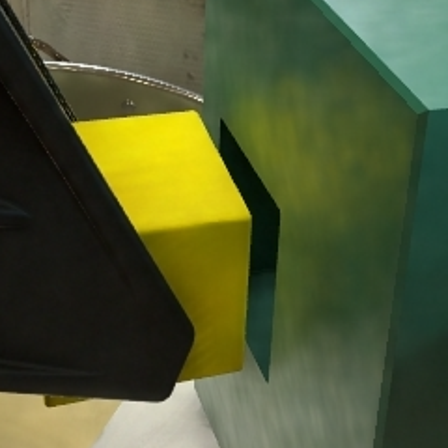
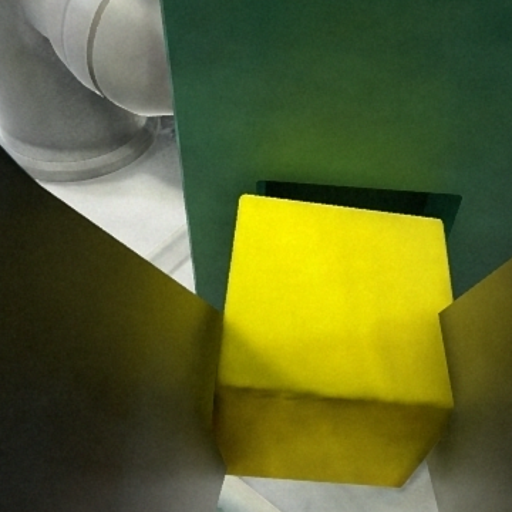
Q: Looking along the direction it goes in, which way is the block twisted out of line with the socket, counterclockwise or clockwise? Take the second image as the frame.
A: It's twisted 5° clockwise out of line.
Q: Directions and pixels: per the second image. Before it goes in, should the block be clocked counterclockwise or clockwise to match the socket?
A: counterclockwise
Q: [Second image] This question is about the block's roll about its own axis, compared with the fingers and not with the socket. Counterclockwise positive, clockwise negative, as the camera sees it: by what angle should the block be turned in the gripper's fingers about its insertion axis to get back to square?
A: 10°
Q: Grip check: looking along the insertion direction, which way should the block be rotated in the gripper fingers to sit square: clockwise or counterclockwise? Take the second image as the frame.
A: Counterclockwise
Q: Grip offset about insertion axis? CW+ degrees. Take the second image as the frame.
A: +10°
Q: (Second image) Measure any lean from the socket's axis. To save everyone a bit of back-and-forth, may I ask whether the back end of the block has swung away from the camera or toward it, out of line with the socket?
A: Away
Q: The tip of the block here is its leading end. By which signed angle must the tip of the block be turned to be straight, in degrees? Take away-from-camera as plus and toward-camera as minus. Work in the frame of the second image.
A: +2°
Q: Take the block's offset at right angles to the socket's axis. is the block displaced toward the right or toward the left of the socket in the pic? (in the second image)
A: toward the left
